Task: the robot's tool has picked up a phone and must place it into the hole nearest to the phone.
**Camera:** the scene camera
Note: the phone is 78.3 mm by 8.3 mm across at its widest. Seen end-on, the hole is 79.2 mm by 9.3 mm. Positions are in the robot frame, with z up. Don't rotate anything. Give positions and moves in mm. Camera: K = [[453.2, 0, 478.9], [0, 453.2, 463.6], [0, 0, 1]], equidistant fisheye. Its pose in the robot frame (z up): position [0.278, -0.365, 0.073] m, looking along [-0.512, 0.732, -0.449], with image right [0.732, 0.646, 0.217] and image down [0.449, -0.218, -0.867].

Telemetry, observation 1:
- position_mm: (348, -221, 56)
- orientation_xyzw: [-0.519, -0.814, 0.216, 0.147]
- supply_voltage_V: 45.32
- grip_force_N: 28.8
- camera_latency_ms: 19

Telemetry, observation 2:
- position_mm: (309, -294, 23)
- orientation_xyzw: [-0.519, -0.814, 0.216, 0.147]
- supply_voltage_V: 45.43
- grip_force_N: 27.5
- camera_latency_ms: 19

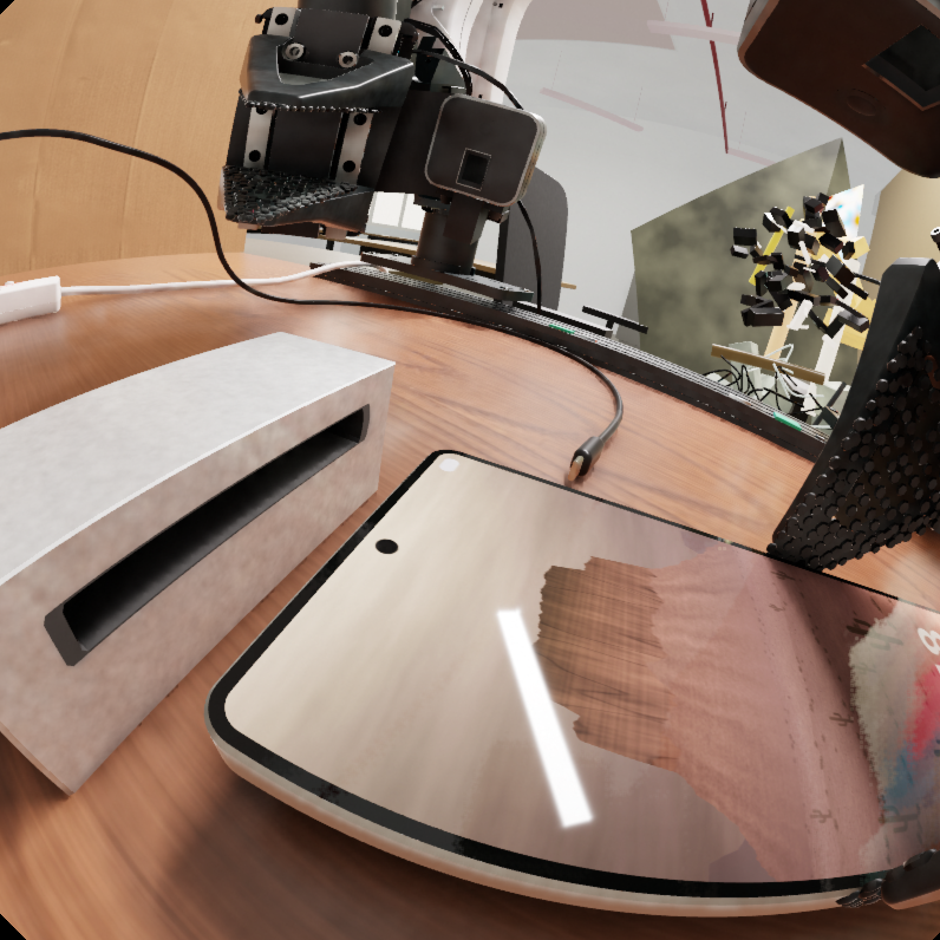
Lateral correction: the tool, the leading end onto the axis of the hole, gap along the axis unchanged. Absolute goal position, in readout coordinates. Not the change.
(309, -294, 25)
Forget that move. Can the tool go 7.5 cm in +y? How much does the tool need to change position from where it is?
(0, 75, 0)
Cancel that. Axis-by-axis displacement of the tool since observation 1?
(-39, -73, -33)
